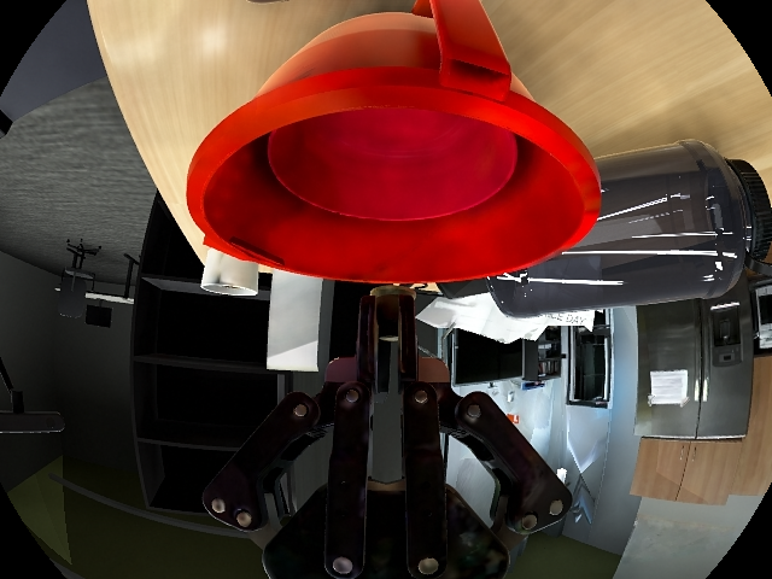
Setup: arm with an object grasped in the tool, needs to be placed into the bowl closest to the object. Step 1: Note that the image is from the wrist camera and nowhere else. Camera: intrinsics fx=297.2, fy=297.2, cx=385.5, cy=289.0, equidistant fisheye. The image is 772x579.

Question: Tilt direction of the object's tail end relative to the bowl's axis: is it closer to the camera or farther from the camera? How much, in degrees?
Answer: 11° closer

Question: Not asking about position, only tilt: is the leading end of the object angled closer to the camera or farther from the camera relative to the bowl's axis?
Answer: Farther

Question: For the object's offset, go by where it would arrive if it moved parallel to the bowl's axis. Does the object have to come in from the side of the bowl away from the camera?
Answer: Yes

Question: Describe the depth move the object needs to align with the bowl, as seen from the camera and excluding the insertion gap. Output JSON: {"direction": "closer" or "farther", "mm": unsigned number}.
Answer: {"direction": "closer", "mm": 30.6}

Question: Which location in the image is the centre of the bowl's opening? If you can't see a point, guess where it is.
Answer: (393, 242)

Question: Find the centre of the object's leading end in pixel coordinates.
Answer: (393, 293)

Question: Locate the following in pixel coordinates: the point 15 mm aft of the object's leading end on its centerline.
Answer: (392, 325)

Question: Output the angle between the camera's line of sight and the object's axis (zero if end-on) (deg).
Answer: 69

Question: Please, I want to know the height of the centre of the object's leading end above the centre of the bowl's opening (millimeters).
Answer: 13.8

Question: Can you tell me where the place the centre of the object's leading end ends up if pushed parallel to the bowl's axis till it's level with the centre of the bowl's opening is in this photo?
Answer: (393, 264)

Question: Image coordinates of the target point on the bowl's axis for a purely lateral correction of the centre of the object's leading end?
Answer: (392, 278)

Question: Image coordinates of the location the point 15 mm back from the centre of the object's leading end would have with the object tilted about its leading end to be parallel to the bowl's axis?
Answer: (392, 326)

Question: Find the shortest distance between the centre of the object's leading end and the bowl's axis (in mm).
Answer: 30.6
